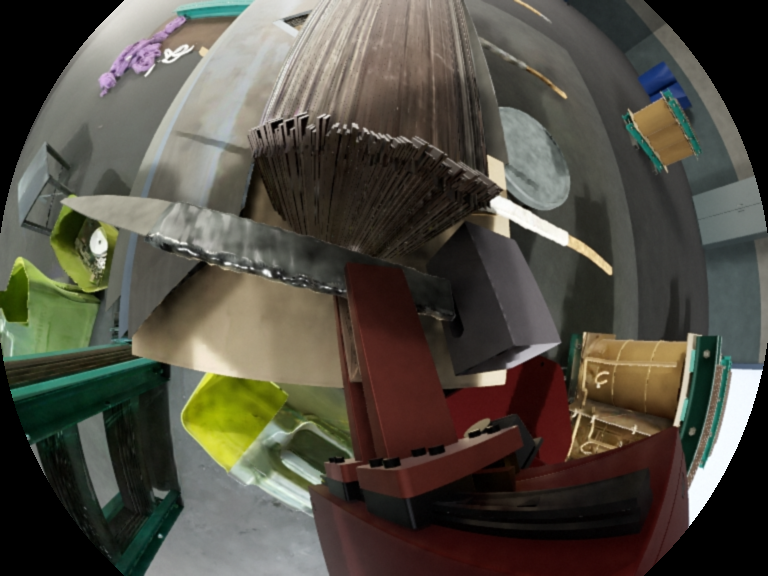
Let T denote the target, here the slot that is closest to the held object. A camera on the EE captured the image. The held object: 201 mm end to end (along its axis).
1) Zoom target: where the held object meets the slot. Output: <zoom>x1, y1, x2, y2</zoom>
<zoom>260, 200, 500, 440</zoom>
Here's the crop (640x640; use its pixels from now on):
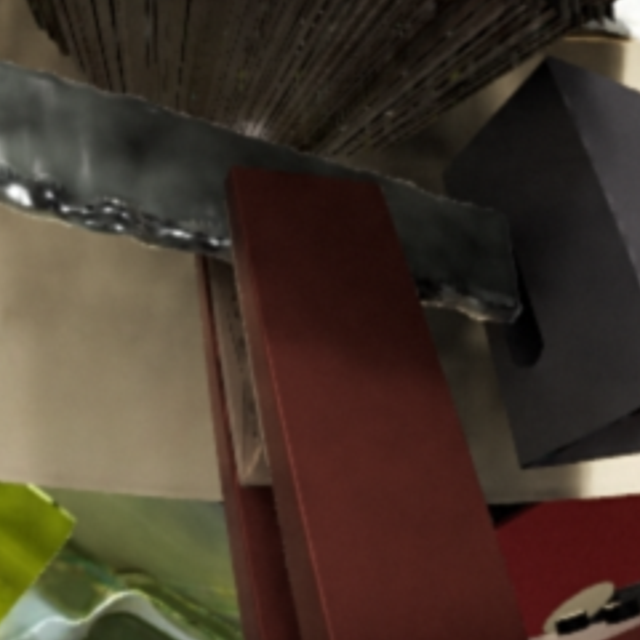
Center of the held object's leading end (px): (509, 268)
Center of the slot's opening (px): (512, 307)
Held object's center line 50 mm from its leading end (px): (234, 191)
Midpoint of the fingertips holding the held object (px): (286, 217)
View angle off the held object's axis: 56°
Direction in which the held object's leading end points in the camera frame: [0.91, 0.25, 0.34]
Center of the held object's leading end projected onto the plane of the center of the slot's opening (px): (524, 270)
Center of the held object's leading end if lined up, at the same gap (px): (497, 305)

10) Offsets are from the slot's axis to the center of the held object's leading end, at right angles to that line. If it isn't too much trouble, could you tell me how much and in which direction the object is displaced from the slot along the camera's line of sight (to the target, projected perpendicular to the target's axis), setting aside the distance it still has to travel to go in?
2.2 mm toward the camera

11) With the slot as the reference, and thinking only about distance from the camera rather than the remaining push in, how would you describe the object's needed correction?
Further from the camera

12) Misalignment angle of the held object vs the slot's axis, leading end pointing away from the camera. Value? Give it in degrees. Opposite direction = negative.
-6

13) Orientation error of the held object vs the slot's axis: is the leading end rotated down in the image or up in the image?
Down

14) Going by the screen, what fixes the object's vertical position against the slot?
Bring it lower

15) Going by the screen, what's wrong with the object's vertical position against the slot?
It's high
